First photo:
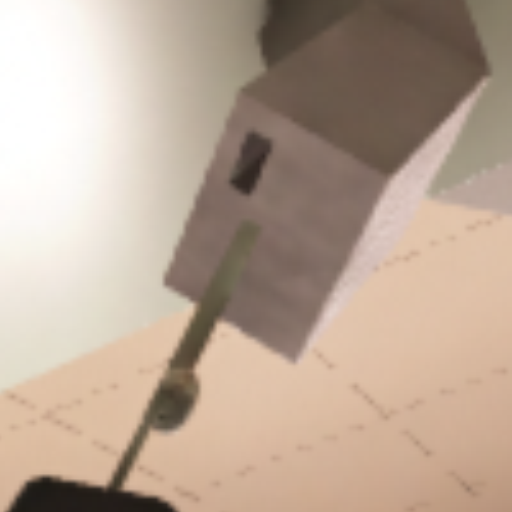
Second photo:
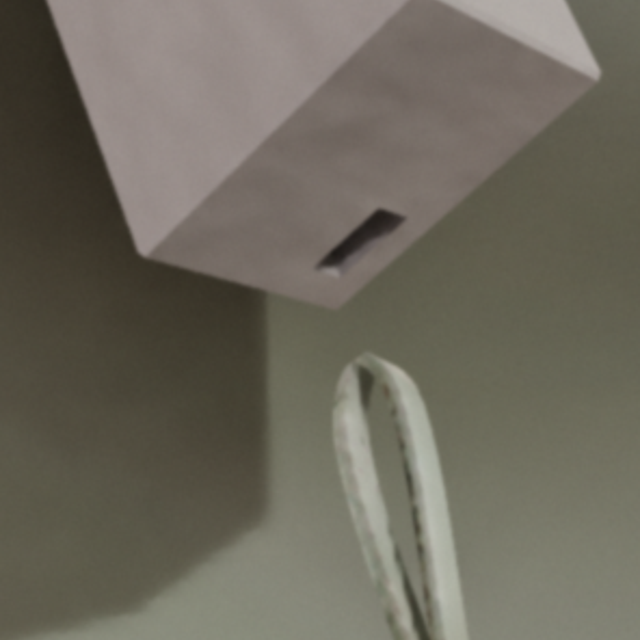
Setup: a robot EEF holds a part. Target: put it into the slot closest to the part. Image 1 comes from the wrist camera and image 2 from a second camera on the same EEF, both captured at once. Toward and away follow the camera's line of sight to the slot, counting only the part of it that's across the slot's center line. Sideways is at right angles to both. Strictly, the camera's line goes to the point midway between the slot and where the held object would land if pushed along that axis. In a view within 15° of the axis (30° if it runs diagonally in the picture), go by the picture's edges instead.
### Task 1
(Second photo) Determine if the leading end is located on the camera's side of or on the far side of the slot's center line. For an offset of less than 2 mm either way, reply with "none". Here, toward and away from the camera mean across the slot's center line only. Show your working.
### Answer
The second photo: leading end at (365, 366), slot at (359, 243)
The first photo: leading end at (249, 232), slot at (250, 163)
Let g be the gap along the axis, d the offset away from the second photo's camera, and s the offset to the right in the second photo
s ≈ -3.8 mm
In the second photo it looks 10.1 mm out along the axis: 0.85 g + 0.53 d + 0.01 s = 10.1
In the first photo it looks 7.1 mm across the axis (down is positive): -0.99 d - 0.15 s = 7.1
Solving: g = 16.0 mm, d = -6.6 mm
Answer: Camera's side
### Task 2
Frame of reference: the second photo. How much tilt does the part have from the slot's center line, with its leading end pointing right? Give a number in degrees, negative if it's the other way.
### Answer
7
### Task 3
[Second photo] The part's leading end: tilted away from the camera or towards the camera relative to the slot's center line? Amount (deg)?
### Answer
9 degrees away
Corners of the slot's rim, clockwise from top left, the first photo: (249, 128), (273, 142), (250, 197), (227, 183)
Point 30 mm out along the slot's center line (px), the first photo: (156, 239)
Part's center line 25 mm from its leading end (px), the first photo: (202, 325)
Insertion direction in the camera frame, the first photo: [0.40, -0.48, 0.78]
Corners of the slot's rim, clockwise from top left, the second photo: (311, 269), (379, 208), (407, 217), (340, 277)
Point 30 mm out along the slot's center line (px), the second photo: (470, 510)
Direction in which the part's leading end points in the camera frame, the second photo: [-0.23, -0.84, 0.49]
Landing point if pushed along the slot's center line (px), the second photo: (306, 222)
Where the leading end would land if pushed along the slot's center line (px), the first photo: (293, 191)
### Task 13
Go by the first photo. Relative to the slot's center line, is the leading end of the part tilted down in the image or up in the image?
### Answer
Up
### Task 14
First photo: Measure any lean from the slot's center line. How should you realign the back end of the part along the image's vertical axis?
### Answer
Tilt it up
